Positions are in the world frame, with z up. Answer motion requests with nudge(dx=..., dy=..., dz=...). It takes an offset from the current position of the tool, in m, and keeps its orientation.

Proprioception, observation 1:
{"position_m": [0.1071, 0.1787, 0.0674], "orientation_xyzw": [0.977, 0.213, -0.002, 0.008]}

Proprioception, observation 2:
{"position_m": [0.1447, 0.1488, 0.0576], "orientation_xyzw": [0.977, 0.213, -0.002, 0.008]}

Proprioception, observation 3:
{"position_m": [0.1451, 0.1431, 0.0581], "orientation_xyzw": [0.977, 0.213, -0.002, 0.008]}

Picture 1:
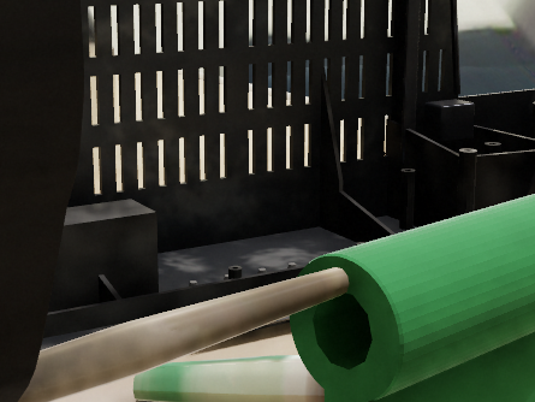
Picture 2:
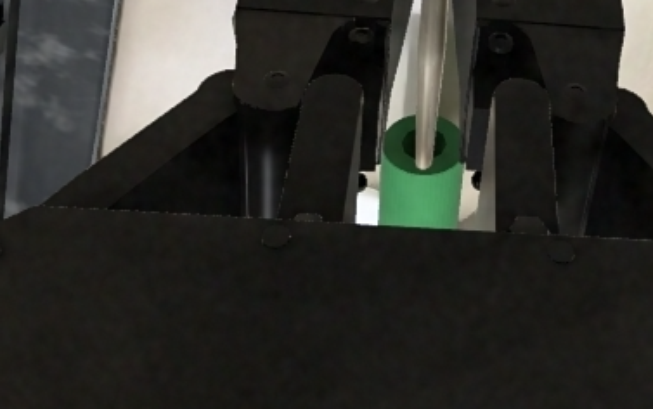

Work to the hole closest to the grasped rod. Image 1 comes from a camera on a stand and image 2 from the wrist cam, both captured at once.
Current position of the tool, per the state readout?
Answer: [0.1451, 0.1431, 0.0581]
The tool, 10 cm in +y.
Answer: nudge(dx=0.0000, dy=0.1000, dz=0.0000)
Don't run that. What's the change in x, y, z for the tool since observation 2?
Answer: [0.0004, -0.0057, 0.0005]
